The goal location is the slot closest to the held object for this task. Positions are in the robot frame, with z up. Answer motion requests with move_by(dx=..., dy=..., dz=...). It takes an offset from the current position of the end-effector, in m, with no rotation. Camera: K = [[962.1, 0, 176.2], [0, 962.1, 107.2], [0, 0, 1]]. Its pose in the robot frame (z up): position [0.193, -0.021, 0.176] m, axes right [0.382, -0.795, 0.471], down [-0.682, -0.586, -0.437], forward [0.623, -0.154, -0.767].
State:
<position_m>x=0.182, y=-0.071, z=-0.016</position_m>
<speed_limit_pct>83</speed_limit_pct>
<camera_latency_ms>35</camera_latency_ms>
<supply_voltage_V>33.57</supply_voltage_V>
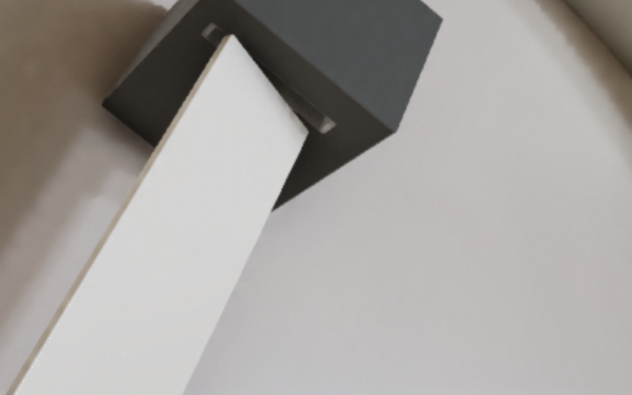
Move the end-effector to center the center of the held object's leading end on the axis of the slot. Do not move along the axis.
move_by(dx=0.000, dy=0.001, dz=0.000)
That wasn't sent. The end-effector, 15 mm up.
move_by(dx=0.000, dy=0.000, dz=0.015)
